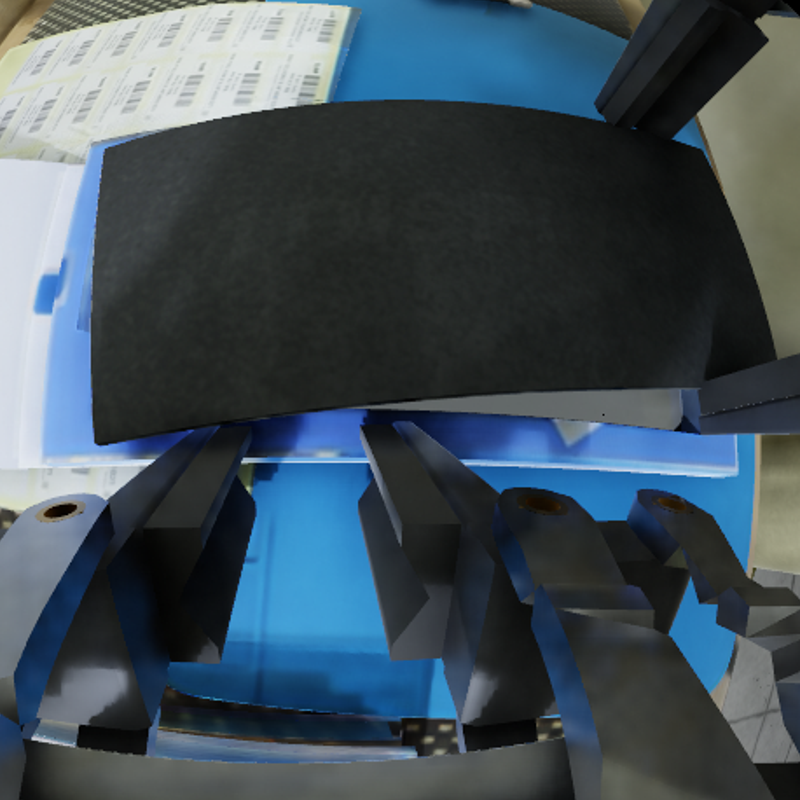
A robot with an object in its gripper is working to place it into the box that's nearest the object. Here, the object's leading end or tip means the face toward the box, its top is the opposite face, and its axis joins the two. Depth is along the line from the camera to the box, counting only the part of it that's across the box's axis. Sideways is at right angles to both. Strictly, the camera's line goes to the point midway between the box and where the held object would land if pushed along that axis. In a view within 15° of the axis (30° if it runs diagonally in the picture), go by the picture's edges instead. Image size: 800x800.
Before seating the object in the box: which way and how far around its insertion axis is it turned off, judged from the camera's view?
counterclockwise 7°
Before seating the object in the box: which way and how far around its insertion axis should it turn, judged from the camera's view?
clockwise 7°
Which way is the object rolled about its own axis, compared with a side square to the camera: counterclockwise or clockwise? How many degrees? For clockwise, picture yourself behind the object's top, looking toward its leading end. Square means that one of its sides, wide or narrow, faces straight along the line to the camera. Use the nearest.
34 degrees counterclockwise
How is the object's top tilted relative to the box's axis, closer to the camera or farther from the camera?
Closer
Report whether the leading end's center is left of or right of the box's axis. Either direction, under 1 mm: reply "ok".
Right
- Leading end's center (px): (482, 223)
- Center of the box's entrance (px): (440, 263)
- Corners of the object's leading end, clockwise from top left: (106, 152), (699, 152), (779, 392), (97, 447)
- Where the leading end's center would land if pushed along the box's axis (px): (456, 267)
